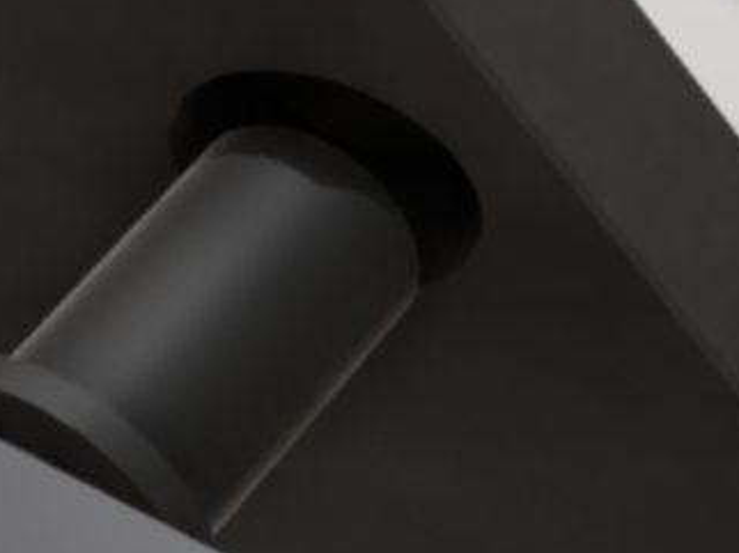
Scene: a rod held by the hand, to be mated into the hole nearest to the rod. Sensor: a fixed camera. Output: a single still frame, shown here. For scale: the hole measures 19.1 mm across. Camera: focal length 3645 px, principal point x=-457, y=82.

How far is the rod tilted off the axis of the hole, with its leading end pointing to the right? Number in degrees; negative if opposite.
13

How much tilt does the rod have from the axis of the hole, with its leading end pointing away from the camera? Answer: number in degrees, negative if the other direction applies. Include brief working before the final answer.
If it were straight, the rod would be seen about 55° from end-on
It's seen about 49° from end-on
Its tail end leans 55 - 49 = 6° nearer to the camera, so its leading end points further from the camera
=> 6

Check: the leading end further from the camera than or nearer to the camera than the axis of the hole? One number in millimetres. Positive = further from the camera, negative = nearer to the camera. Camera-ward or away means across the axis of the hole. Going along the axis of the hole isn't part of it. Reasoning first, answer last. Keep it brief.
Leading end at x=306, y=229, hole at x=323, y=182
Gap along the axis ≈ 4.2 mm
Pushed straight in, it lands at x=330, y=175
Its miss has a component of 9.0 px nearer to the camera
Scale that way ≈ 9.94 px/mm
Offset = 9.0 / 9.94 = 0.9 mm
=> -0.9

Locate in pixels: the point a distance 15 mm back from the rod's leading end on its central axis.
x=169, y=382

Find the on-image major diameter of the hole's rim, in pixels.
333 px

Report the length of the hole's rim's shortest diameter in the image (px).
190 px

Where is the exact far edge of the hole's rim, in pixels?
x=284, y=265

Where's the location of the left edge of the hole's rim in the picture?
x=172, y=115

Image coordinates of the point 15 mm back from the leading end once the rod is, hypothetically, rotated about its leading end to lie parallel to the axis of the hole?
x=214, y=429
